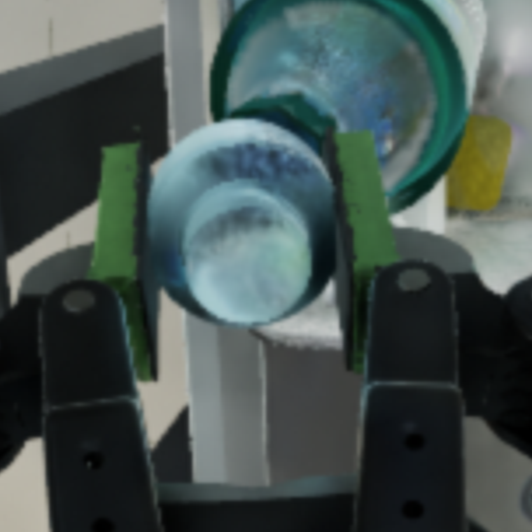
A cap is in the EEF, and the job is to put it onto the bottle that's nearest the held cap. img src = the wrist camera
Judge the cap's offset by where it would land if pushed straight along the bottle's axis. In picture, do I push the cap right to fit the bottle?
No
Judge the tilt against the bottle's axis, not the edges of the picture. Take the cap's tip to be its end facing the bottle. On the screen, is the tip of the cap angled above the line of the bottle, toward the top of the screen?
No
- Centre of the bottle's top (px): (266, 167)
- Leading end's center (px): (241, 208)
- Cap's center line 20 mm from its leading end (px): (244, 238)
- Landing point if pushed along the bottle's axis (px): (281, 166)
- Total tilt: 20°
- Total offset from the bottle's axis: 3 mm
